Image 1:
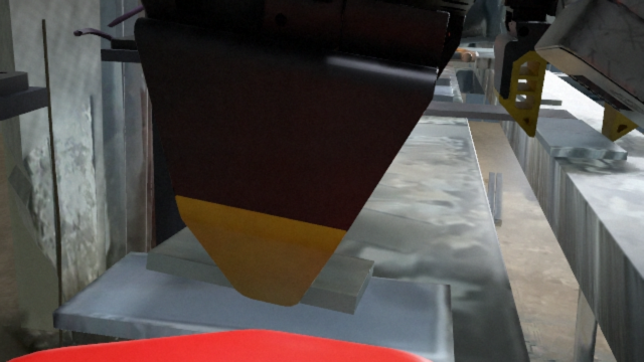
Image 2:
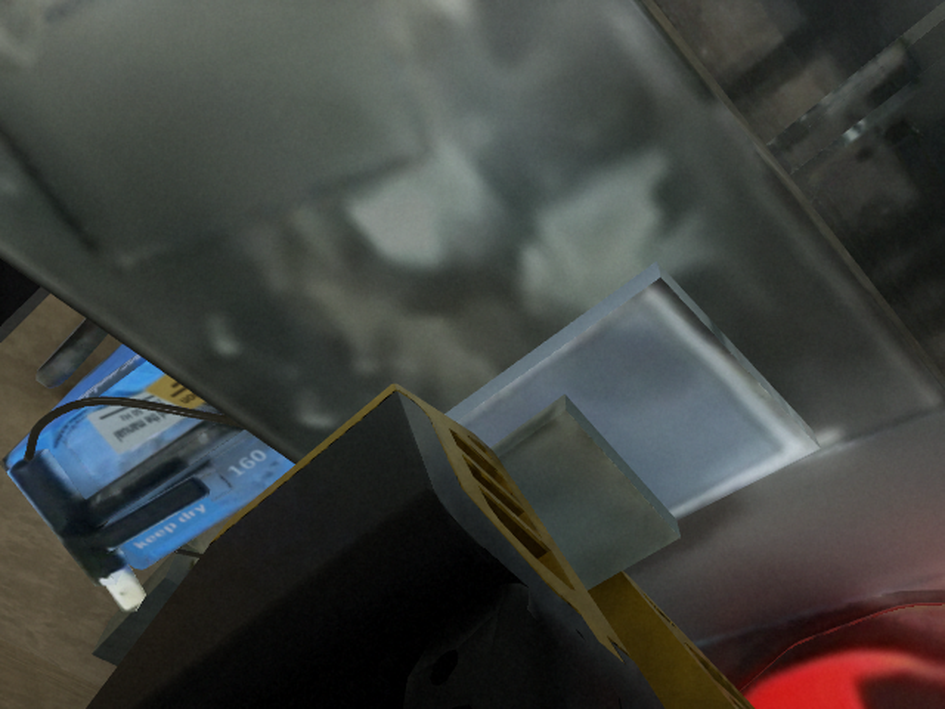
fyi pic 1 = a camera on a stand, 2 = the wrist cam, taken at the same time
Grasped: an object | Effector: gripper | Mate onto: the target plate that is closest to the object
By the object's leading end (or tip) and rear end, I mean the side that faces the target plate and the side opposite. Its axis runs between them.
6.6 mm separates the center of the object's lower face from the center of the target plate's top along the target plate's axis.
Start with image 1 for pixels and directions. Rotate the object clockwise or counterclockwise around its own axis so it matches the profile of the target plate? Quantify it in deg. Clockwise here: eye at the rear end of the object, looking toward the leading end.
0 deg
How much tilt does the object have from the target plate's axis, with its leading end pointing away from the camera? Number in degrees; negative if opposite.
-5
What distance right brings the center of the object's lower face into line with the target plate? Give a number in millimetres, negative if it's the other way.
0.6
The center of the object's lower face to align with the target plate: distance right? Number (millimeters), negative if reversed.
0.6
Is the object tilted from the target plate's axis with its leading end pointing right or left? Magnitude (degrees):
Left, 7 deg
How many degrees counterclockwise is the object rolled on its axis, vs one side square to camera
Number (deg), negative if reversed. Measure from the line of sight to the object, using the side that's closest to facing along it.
-12
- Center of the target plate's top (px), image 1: x=266, y=297
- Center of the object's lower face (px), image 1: x=265, y=274
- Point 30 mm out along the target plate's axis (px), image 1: x=268, y=192
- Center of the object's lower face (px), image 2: x=498, y=539
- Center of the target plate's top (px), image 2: x=504, y=510
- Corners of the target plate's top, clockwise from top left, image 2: x=245, y=560, x=665, y=273, x=822, y=449, x=403, y=661
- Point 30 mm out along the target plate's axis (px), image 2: x=497, y=660
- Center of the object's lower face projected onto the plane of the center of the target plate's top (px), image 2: x=500, y=511
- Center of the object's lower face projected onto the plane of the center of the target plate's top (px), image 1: x=264, y=296
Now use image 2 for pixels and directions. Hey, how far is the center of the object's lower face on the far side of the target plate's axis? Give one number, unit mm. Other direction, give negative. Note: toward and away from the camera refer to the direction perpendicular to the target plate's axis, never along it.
0.2
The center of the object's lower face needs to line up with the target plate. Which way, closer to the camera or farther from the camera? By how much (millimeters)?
Closer, 0.2 mm
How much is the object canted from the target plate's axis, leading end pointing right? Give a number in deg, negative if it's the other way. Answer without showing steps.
0
